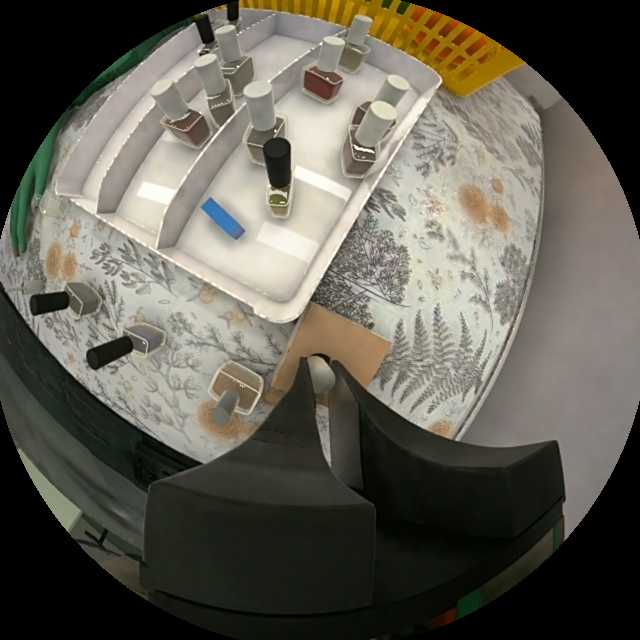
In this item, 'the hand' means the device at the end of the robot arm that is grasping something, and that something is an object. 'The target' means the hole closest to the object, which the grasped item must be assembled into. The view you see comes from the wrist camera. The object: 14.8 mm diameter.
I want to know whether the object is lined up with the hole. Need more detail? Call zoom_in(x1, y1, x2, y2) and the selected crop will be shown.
zoom_in(260, 300, 360, 400)
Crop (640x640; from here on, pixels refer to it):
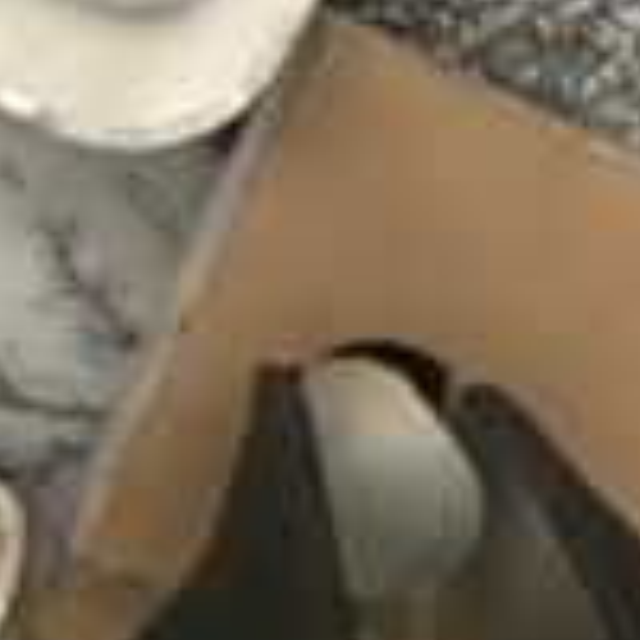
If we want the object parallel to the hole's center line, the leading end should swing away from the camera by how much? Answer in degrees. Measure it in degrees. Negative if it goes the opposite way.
-8
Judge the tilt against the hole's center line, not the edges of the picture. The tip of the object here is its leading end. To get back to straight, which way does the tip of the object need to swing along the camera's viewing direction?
Toward the camera
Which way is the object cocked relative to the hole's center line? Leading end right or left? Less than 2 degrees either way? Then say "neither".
left
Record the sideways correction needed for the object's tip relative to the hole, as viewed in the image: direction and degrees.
Right, 3°
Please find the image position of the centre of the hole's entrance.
[373, 437]
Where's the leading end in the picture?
[350, 433]
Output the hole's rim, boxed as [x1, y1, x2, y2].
[270, 340, 475, 530]
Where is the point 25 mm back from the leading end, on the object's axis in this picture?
[384, 503]
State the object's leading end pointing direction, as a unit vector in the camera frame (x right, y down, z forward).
[-0.13, -0.02, 0.99]
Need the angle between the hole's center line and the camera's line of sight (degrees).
23 degrees
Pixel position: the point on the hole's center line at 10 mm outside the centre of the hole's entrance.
[386, 478]
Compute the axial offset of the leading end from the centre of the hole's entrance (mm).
1 mm
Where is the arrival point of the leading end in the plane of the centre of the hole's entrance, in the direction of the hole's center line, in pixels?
[348, 429]
